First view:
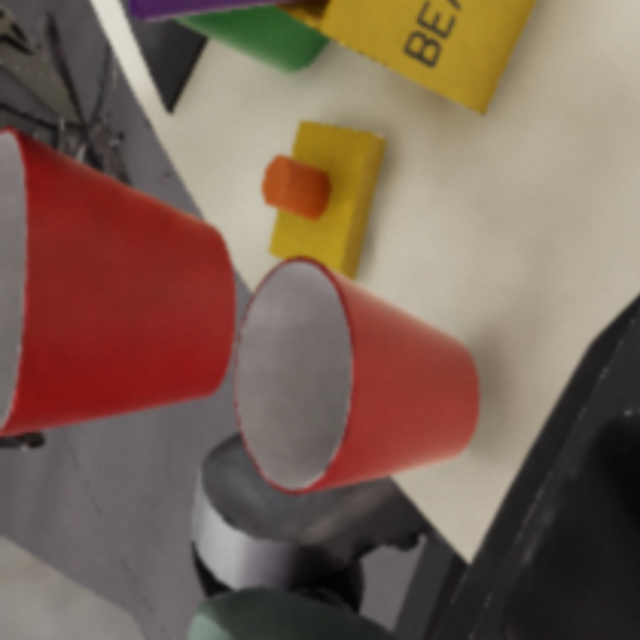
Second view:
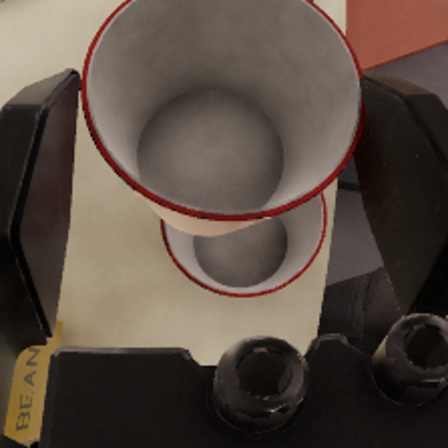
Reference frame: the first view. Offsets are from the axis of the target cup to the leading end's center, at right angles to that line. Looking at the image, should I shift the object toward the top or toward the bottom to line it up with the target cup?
Shift it toward the bottom of the image.
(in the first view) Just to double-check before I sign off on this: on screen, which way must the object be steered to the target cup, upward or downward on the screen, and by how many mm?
Downward, 9.7 mm
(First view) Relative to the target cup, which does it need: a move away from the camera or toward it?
away
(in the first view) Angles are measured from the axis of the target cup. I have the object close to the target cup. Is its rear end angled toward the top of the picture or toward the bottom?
Bottom
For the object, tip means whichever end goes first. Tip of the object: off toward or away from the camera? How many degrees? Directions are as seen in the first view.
Toward, 3°
